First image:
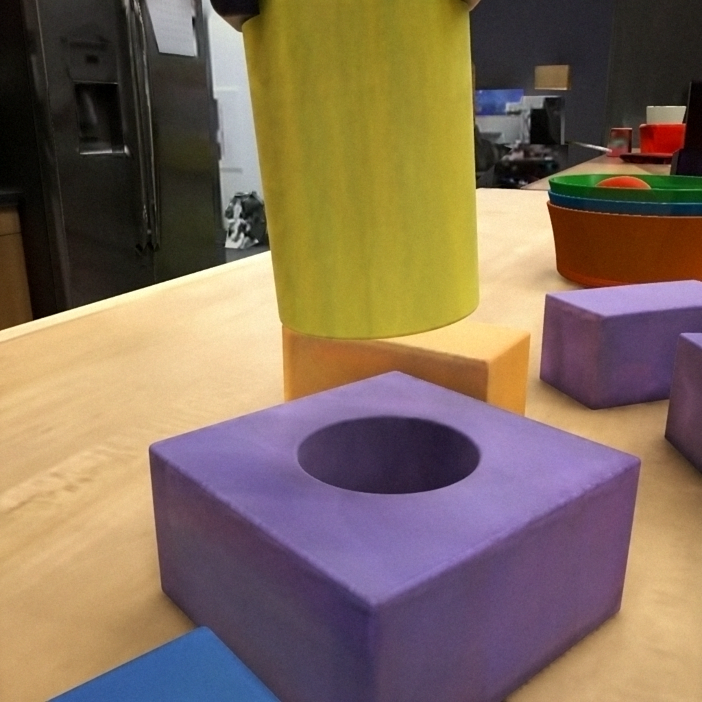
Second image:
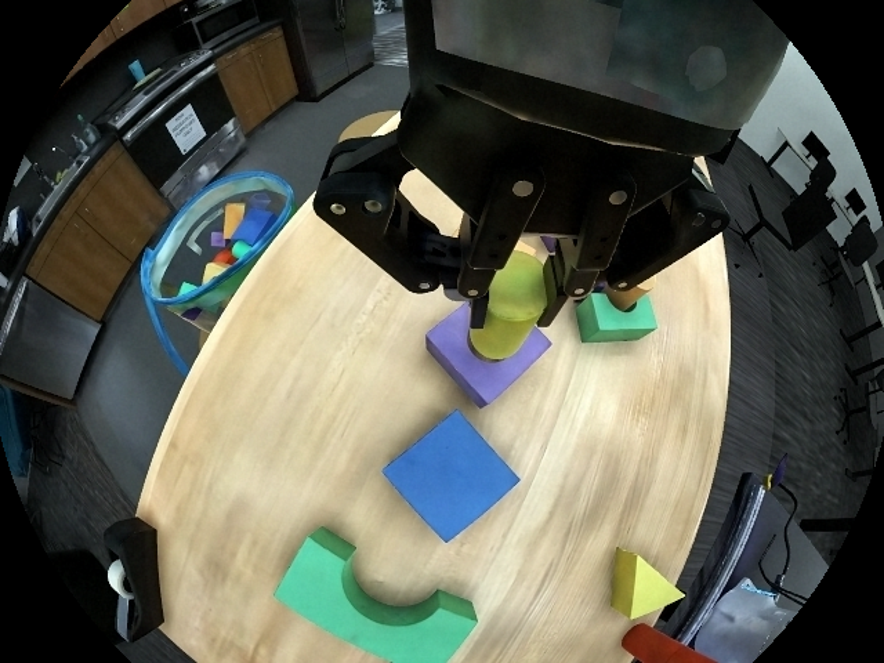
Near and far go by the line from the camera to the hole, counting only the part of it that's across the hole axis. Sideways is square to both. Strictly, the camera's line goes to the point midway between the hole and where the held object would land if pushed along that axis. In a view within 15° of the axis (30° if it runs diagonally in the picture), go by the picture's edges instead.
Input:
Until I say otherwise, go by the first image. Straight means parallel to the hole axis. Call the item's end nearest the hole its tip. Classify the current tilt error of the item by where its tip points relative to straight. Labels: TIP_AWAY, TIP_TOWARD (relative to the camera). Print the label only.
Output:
TIP_AWAY

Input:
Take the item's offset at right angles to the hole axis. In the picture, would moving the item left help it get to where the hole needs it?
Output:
No

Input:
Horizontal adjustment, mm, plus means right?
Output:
2 mm

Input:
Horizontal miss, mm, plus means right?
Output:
-2 mm

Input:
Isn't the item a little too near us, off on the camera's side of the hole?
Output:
Yes

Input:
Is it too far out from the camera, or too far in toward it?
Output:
Too far in toward the camera, 7 mm.

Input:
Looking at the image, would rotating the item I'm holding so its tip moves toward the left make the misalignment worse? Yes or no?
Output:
No
